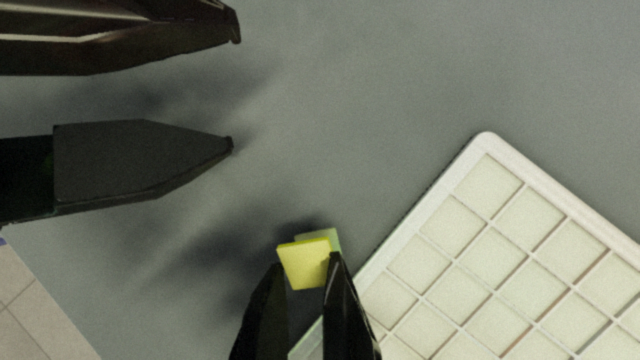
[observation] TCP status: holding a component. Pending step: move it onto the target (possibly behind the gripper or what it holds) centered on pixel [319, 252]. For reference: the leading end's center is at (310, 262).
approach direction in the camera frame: [0.09, -0.09, 0.99]
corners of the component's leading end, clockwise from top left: (277, 245), (328, 235), (342, 279), (294, 286)
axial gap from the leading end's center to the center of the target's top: 3.2 cm
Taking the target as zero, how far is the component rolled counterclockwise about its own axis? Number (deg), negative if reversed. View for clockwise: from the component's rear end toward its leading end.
1.3
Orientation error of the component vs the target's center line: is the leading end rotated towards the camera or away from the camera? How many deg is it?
towards, 17.3 degrees
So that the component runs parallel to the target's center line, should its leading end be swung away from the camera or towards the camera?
away
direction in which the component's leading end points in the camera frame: [0.14, -0.38, 0.91]
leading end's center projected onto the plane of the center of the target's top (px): (316, 242)
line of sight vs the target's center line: 20.8 degrees
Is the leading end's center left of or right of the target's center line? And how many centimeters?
left, 0.3 cm
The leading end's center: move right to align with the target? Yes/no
yes
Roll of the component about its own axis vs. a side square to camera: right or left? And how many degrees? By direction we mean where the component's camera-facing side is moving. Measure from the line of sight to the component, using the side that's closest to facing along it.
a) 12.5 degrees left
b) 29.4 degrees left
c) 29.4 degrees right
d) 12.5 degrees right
b
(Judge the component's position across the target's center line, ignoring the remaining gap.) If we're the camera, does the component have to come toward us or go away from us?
away from us
